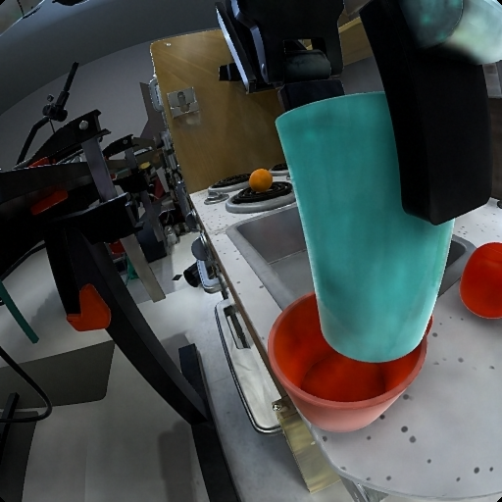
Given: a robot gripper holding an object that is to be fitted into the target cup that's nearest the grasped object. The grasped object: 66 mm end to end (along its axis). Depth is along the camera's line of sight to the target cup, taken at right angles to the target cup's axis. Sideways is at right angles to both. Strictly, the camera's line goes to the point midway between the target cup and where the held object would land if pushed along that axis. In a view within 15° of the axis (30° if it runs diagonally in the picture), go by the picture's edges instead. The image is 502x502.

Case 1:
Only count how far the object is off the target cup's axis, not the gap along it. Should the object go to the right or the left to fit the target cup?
It should go to the left.

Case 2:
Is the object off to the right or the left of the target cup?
It's off to the right.

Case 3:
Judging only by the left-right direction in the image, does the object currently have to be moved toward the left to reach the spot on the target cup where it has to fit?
Yes

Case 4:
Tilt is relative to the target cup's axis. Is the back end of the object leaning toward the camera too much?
No
